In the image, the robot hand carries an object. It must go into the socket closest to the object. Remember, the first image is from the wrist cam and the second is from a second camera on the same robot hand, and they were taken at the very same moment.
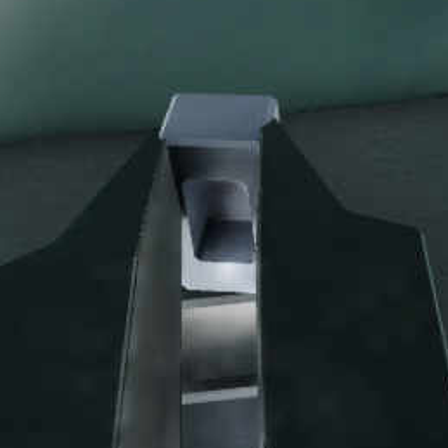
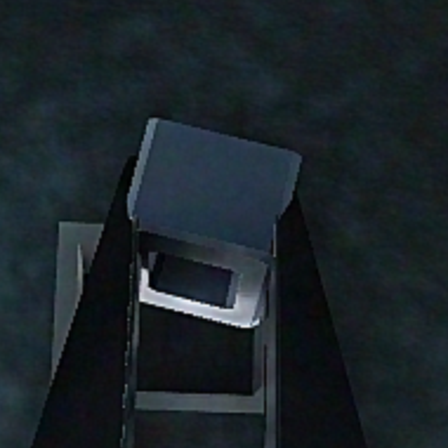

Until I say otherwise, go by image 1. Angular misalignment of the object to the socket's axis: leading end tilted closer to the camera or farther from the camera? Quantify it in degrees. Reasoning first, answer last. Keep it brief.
If it were straight, the object would be seen about 46° from end-on
It's seen about 48° from end-on
Its rear end leans 48 - 46 = 2° farther from the camera, so its leading end points closer to the camera
Final answer: Closer, 2°

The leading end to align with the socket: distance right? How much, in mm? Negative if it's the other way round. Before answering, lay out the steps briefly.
Leading end at [238, 269], socket at [228, 345]
Gap along the axis ≈ 9.3 mm
Pushed straight in, it lands at [248, 331]
Its miss has a component of 21.1 px right
Scale that way ≈ 9.31 px/mm
Offset = 21.1 / 9.31 = 2.3 mm
Final answer: -2.3

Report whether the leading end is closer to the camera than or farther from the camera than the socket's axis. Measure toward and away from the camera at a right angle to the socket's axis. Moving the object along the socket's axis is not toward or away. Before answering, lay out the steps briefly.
Image 1: leading end at [238, 269], socket at [228, 345]
Image 2: leading end at [200, 267], socket at [169, 316]
Let g be the gap along the axis, d the offset away from image 1's camera, and s the offset to the right in image 1
s ≈ 2.3 mm
In image 1 it looks 7.5 mm out along the axis: 0.69 g + 0.73 d - 0.01 s = 7.5
In image 2 it looks 3.9 mm out along the axis: 0.22 g + 0.97 d + 0.14 s = 3.9
Solving: g = 9.2 mm, d = 1.6 mm
Final answer: Farther

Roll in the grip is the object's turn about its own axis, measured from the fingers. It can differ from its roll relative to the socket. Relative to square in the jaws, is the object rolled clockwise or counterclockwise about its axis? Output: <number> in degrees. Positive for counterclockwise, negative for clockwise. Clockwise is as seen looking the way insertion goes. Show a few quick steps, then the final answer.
Across its leading end, its midline runs from [189, 267] to [287, 271]
Square in the fingers, that would run from [188, 274] to [288, 264]
So it's rolled about 12° clockwise
Final answer: -12

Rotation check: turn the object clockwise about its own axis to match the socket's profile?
No

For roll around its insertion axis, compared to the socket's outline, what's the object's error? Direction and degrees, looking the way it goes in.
Clockwise 12°
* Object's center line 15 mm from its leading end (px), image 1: [221, 156]
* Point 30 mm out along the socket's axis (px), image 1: [191, 125]
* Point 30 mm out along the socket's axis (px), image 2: [177, 214]
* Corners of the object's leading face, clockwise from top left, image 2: [145, 204], [278, 237], [255, 332], [120, 297]
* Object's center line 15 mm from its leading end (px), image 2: [208, 208]
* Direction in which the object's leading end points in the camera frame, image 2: [0.00, 0.36, 0.93]
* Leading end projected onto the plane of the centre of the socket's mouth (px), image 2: [196, 295]
